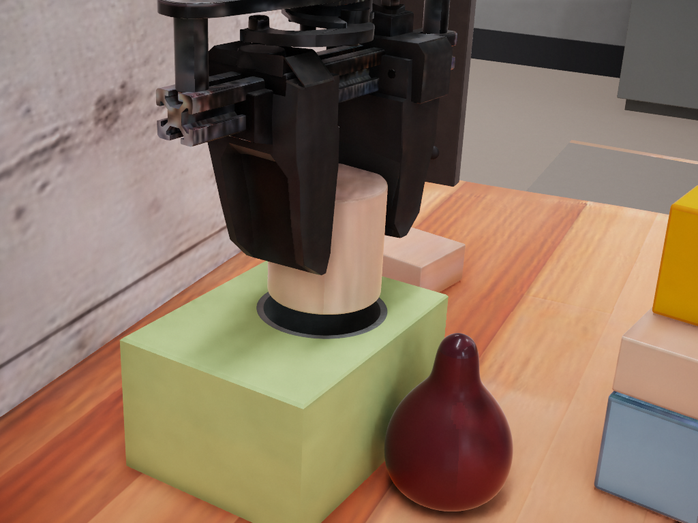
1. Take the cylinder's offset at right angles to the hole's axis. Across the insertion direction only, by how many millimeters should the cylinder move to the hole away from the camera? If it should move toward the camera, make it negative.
+2.8 mm
